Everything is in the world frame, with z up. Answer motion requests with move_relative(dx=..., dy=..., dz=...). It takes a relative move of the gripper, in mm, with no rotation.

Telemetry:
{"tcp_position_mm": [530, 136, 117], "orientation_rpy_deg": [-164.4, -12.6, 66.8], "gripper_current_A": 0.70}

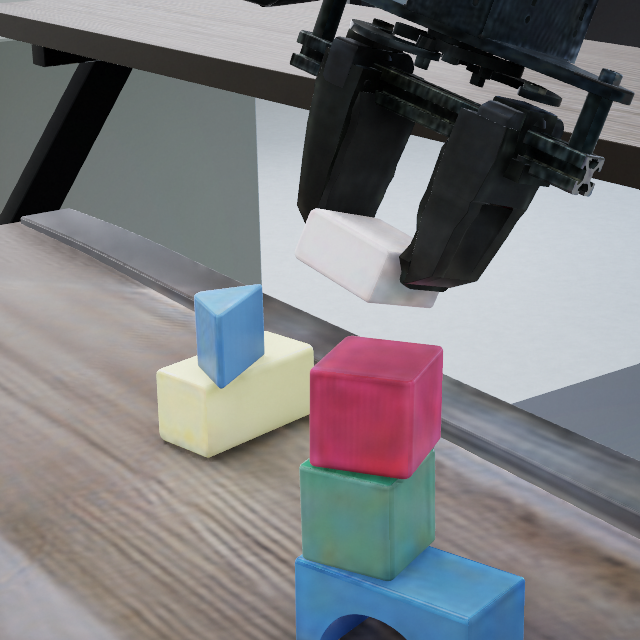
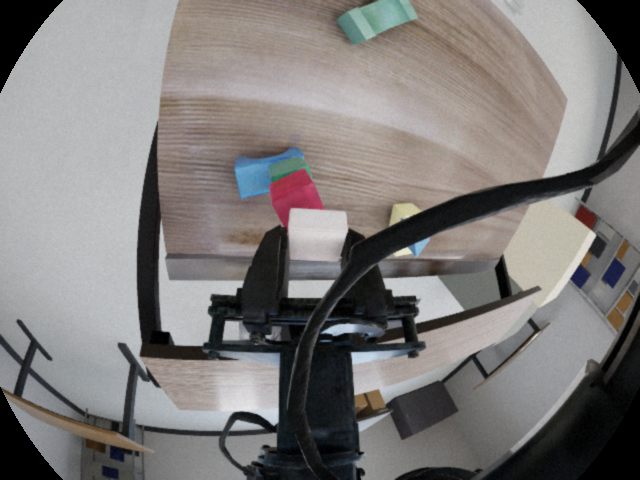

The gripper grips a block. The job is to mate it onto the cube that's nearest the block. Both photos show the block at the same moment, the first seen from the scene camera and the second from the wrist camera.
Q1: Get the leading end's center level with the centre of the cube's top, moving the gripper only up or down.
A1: move_relative(dx=0, dy=0, dz=-20)
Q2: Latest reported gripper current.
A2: 0.70 A
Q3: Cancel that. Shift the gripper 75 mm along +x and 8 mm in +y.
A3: move_relative(dx=75, dy=8, dz=0)
